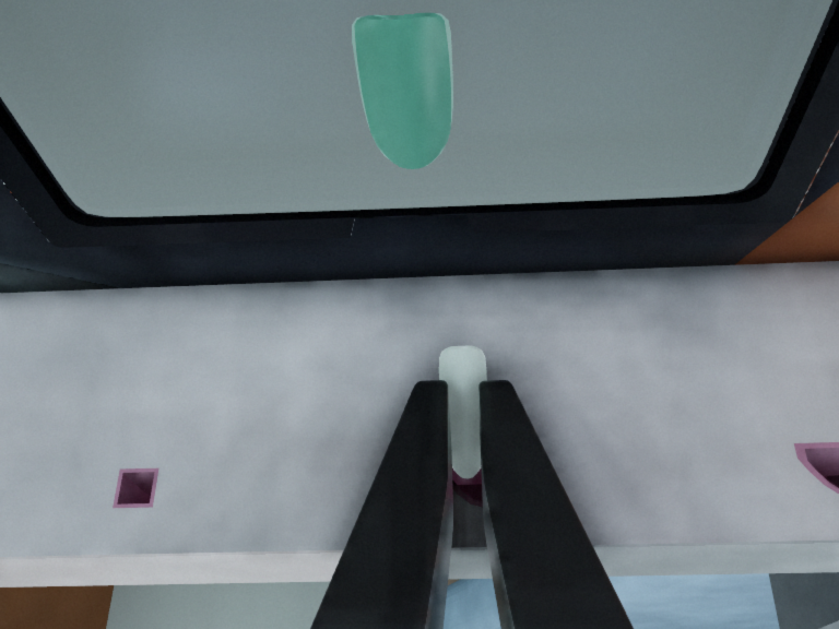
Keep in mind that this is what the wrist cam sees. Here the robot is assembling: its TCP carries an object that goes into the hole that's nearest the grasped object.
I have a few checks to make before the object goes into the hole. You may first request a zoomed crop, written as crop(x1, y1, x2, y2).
crop(340, 310, 580, 550)
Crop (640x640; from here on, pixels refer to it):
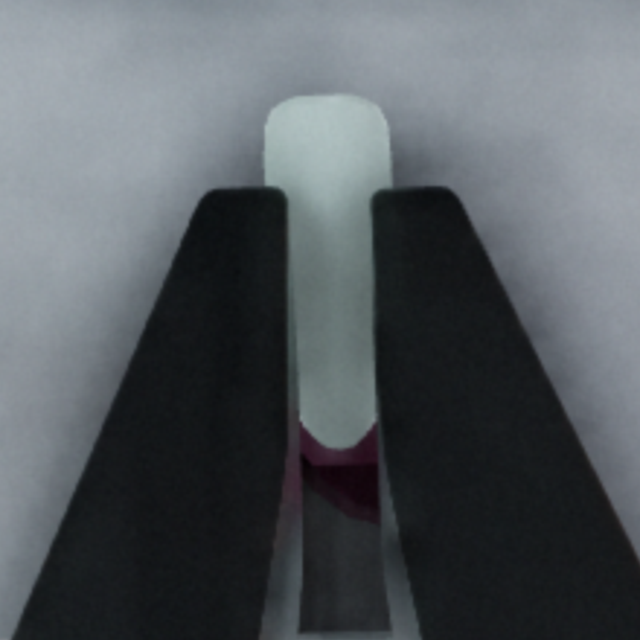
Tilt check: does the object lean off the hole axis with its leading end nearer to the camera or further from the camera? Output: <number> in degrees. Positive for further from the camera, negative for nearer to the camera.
-25
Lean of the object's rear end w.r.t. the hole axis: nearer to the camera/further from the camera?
Further
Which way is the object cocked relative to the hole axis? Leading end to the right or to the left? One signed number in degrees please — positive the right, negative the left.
0
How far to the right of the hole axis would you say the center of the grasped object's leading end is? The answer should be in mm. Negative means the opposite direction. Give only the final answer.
-2
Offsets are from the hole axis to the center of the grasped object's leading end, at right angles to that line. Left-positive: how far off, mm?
2 mm
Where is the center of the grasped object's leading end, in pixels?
x=339, y=442
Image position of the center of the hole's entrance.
x=385, y=450
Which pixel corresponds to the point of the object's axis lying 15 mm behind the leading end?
x=329, y=214
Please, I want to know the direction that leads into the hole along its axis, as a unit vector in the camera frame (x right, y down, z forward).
[0.07, 0.51, 0.86]
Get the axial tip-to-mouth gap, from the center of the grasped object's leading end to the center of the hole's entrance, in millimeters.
1
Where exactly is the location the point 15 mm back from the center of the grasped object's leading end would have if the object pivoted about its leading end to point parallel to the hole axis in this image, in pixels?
x=333, y=328
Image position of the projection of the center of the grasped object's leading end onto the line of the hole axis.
x=385, y=443
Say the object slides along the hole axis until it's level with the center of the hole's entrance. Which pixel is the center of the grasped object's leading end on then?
x=340, y=449
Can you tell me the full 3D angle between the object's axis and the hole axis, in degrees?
25
